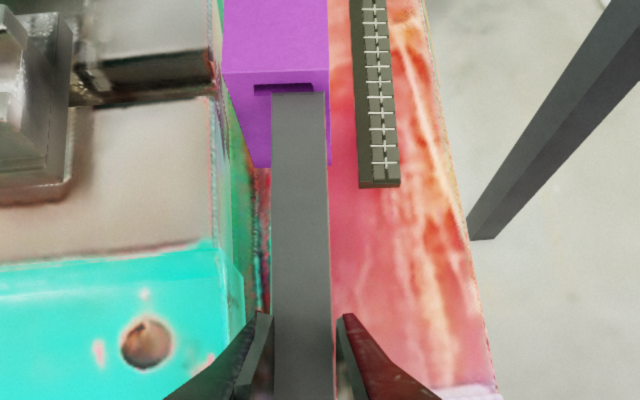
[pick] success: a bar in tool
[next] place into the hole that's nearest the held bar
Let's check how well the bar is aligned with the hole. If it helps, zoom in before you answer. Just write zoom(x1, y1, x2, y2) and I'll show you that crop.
zoom(140, 40, 430, 330)
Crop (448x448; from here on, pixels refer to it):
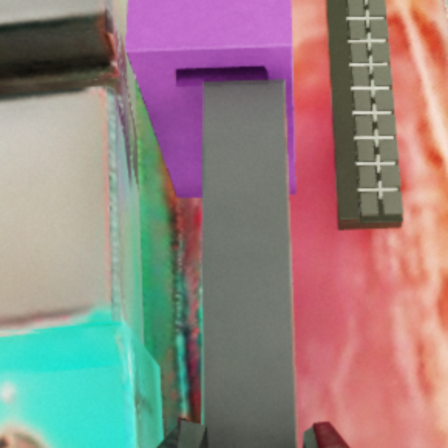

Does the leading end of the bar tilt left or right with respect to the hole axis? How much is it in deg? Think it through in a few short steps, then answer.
Leading end at (244, 82)
50 mm back along its center line: (248, 315)
If it were straight, that would be at (246, 316)
The difference has a component of 1.8 px right
At about 5.38 px/mm, that's 1.8 / 5.38 = 0.3 mm
Its rear end leans asin(0.3 / 50) = 0° that way
Answer: 0°
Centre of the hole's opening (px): (220, 76)
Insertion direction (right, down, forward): [-0.02, -0.94, 0.35]
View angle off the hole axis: 58°
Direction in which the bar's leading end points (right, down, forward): [-0.03, -0.93, 0.36]

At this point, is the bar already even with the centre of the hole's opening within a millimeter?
Yes
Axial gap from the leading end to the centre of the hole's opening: 0.6 mm
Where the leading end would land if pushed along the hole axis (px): (243, 80)
